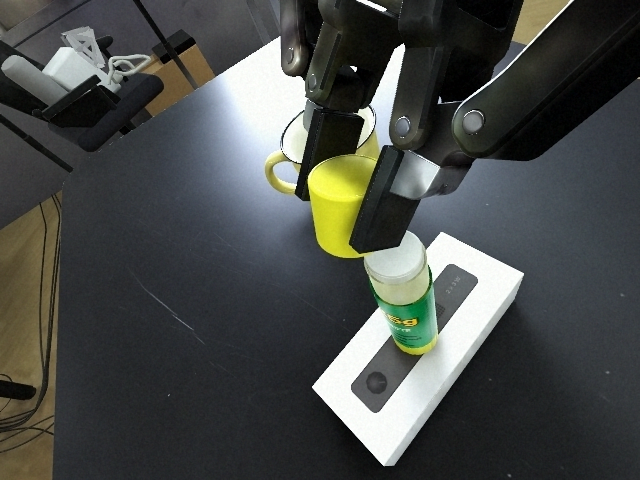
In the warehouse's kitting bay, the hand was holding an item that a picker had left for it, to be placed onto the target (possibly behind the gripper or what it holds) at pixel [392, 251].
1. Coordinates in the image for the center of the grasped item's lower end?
(351, 232)

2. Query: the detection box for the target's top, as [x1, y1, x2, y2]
[363, 227, 423, 277]

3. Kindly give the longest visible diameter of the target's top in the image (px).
60 px

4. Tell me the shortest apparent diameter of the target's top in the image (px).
50 px

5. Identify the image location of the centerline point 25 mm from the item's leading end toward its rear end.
(348, 183)

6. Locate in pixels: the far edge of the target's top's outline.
(384, 229)

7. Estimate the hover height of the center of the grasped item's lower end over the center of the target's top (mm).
9.0 mm

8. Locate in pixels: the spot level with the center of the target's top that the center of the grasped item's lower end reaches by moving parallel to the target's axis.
(356, 243)

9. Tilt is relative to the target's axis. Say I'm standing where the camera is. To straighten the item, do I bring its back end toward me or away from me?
Toward

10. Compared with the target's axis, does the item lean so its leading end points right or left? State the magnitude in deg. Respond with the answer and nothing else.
left, 13 degrees

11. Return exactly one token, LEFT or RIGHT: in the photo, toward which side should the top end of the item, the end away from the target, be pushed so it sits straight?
LEFT

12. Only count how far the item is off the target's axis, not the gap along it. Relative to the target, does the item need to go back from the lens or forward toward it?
Forward toward the lens, 10.4 mm.

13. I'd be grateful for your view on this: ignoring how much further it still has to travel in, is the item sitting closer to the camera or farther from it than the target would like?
farther

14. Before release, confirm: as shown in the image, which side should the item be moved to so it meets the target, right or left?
Right
